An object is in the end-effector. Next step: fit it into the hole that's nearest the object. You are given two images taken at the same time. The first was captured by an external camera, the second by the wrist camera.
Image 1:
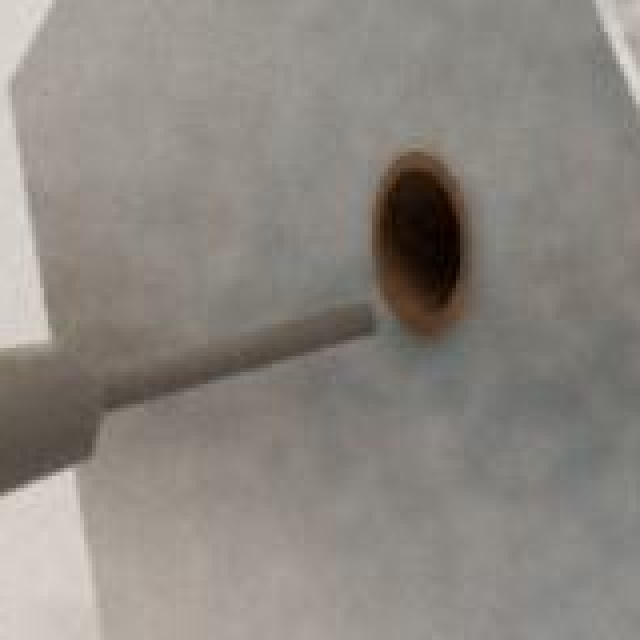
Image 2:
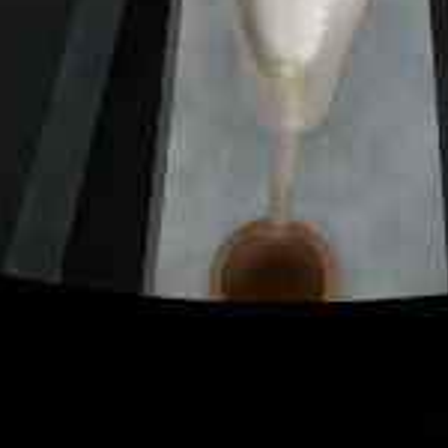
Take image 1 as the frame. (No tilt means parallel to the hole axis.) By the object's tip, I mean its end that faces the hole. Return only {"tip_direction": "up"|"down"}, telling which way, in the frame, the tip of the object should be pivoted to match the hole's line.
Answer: {"tip_direction": "down"}
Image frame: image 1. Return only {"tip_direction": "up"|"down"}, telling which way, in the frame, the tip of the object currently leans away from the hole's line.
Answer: {"tip_direction": "up"}
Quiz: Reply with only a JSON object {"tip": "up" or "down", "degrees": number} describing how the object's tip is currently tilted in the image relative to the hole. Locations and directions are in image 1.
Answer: {"tip": "up", "degrees": 9}
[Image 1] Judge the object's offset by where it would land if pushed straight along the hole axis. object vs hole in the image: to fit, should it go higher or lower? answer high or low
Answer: high
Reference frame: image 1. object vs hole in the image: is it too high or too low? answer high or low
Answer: low
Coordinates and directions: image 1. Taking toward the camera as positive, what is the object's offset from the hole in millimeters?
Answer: -2.6 mm
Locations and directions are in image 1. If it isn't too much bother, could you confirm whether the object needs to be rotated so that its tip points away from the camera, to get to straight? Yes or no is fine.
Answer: Yes
